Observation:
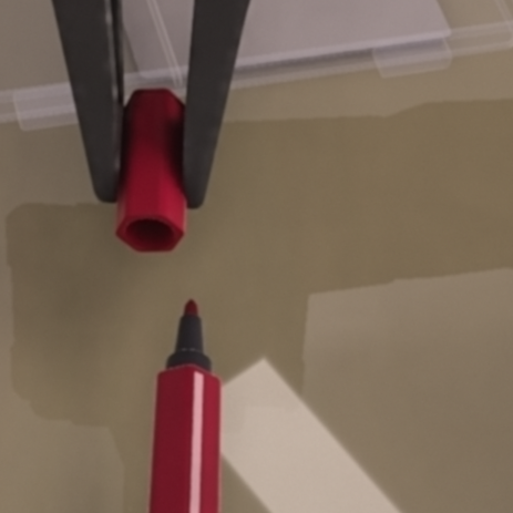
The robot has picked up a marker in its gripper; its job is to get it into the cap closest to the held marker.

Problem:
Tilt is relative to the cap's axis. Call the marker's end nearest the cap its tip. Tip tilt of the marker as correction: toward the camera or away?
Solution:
As correction, the tip should be tilted 10.4° toward the camera.
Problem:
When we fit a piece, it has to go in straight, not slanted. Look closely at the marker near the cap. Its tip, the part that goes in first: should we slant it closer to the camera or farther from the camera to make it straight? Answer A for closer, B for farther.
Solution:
A
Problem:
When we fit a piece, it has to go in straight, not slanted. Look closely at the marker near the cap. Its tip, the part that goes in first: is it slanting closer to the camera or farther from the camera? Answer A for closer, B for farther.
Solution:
B
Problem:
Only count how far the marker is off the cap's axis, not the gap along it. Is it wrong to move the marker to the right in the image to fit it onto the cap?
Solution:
Yes
